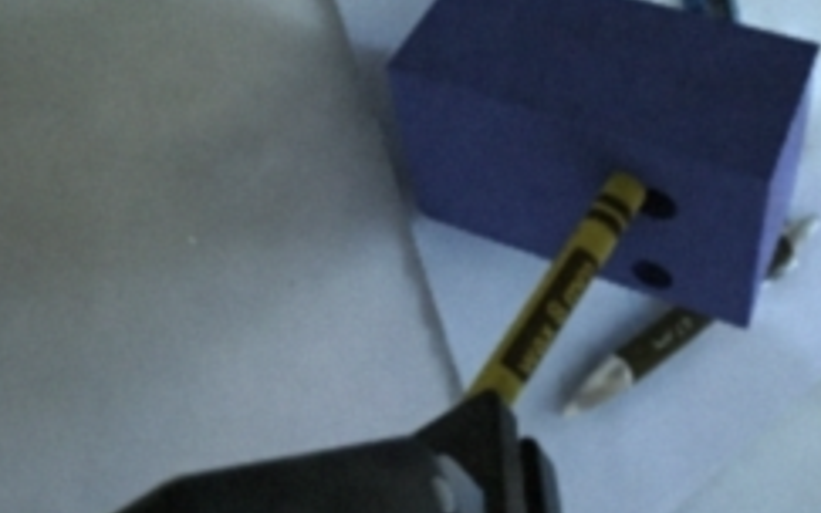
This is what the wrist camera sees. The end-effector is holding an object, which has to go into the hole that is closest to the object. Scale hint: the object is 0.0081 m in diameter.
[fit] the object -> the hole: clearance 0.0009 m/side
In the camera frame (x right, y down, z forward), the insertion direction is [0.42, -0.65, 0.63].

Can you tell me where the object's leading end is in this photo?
[629, 185]
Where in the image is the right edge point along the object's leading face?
[646, 195]
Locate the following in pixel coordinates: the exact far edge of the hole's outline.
[648, 215]
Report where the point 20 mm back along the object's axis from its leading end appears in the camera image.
[580, 259]
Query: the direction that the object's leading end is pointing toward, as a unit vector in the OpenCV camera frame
[0.53, -0.65, 0.54]
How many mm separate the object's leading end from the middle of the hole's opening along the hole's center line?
1 mm
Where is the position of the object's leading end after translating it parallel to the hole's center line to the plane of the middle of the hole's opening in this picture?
[630, 182]
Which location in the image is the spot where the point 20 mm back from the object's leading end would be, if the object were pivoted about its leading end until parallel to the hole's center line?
[592, 260]
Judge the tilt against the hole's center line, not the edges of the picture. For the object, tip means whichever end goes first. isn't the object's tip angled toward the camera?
yes
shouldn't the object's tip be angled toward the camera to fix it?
no
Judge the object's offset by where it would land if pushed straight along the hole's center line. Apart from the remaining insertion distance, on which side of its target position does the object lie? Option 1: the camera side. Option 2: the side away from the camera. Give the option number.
1
